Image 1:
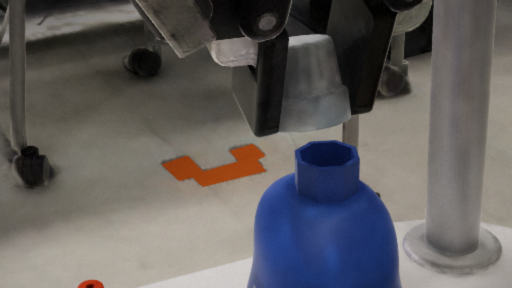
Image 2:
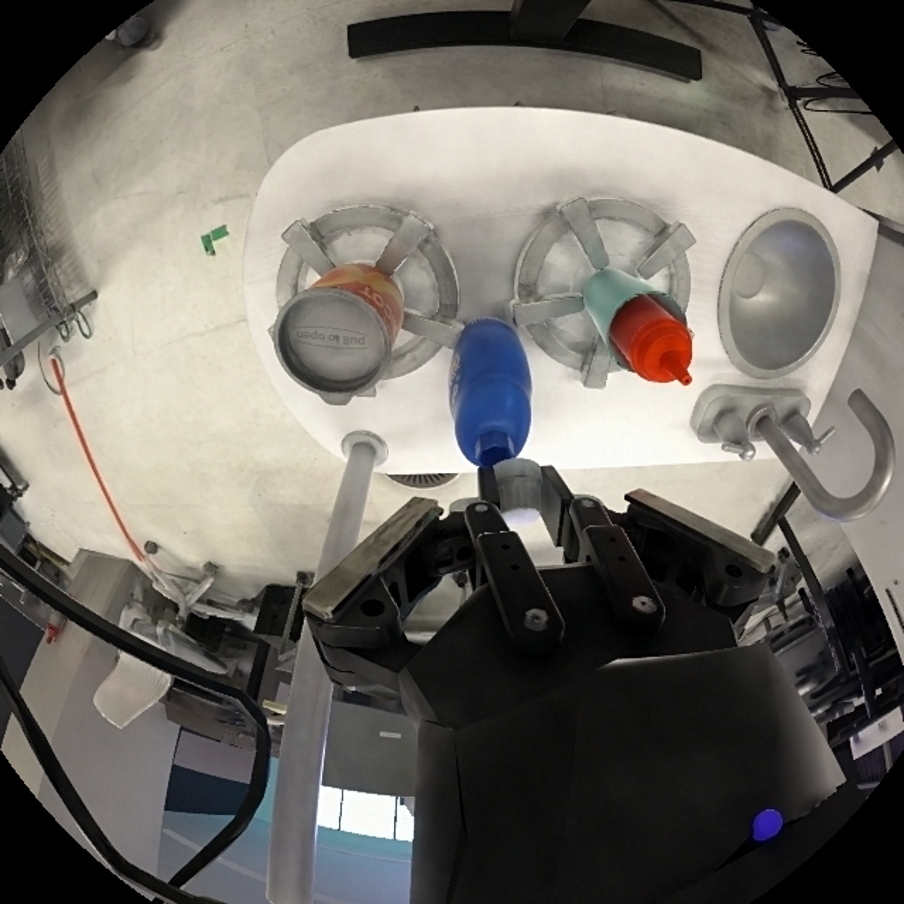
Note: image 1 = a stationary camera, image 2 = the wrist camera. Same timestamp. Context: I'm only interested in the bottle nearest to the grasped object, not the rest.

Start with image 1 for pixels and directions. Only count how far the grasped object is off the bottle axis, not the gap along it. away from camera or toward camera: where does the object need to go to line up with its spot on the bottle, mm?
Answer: away from camera, 7.6 mm

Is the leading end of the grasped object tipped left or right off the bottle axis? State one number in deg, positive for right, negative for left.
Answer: 7.5

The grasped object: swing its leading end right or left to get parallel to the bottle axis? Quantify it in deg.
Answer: left, 7.5 degrees

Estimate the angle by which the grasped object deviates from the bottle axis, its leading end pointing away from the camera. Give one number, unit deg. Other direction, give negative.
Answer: -12.6

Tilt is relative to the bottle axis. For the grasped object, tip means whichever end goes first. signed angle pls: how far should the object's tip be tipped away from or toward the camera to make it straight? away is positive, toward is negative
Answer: +12.6°
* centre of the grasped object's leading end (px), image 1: (307, 122)
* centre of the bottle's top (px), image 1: (327, 154)
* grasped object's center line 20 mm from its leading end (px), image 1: (298, 52)
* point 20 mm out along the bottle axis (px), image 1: (327, 91)
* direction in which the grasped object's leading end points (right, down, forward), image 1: [0.14, 0.96, 0.23]
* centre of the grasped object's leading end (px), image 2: (515, 471)
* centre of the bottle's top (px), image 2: (495, 458)
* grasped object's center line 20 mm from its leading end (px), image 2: (519, 510)
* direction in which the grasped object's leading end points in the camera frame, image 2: [-0.01, -0.83, 0.56]
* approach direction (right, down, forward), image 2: [0.03, -0.66, 0.75]
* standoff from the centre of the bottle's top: 1.39 cm
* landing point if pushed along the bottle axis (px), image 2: (512, 452)
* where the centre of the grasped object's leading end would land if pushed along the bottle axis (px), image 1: (307, 166)

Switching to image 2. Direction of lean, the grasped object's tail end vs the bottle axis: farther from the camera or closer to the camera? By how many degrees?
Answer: farther, 14.6 degrees

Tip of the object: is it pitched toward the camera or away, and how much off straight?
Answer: Toward, 14.6°

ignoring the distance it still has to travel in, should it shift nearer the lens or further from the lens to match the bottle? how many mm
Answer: further from the lens, 3.3 mm

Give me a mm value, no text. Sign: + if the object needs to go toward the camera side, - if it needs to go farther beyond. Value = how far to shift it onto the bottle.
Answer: -3.3

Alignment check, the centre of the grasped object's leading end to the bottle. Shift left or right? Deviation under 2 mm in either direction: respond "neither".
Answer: left

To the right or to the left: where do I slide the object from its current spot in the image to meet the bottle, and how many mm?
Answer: To the left, 8.8 mm
